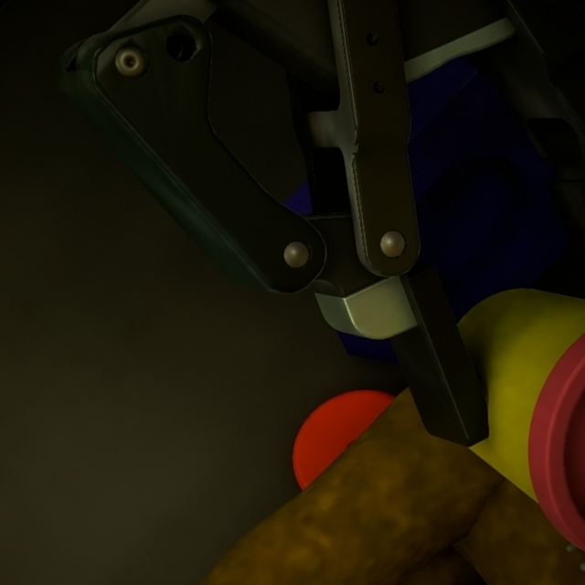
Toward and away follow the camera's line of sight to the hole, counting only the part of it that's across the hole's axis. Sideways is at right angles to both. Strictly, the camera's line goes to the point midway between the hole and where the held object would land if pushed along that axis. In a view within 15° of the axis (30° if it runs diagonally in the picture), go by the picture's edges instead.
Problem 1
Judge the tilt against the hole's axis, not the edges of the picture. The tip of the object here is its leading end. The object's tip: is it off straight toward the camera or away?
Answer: Away, by 17°.
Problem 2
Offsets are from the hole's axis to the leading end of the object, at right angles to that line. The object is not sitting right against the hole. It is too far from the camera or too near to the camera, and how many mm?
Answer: Too near to the camera, by 18.7 mm.
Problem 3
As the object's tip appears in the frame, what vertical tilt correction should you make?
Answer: Tip tilted up
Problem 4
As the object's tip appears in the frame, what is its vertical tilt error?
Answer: Tip tilted down
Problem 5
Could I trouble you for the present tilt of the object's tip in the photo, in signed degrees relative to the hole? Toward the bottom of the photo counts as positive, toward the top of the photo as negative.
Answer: +9°
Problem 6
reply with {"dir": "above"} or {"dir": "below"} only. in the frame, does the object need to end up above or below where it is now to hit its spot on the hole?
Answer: {"dir": "above"}
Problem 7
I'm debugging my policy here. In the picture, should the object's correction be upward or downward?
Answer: Upward
